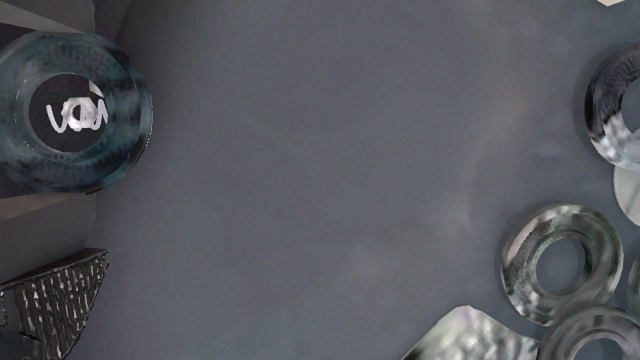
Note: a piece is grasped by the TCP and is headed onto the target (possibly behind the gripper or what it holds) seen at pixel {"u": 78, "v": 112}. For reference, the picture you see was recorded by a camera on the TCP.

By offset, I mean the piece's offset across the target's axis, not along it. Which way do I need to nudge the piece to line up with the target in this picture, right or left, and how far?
Right, 2 mm
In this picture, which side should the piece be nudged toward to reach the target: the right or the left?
It should be nudged toward the right.
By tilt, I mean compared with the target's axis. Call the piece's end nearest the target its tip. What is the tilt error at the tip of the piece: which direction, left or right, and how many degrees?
Right, 3.7°
